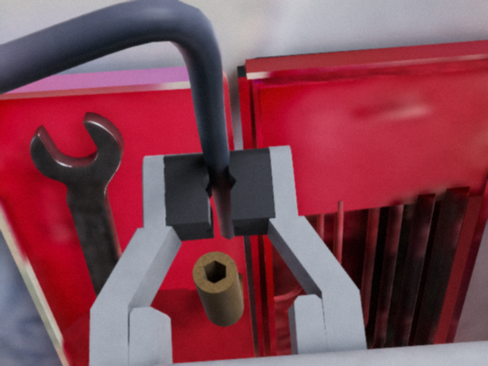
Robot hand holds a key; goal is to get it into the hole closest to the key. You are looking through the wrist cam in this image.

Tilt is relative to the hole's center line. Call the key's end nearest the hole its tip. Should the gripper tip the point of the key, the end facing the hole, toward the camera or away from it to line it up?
Toward the camera
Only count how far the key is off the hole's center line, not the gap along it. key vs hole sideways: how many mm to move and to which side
8.3 mm, left
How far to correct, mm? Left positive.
8.3 mm
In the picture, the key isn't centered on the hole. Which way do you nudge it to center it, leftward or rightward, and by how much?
Leftward, 8.3 mm
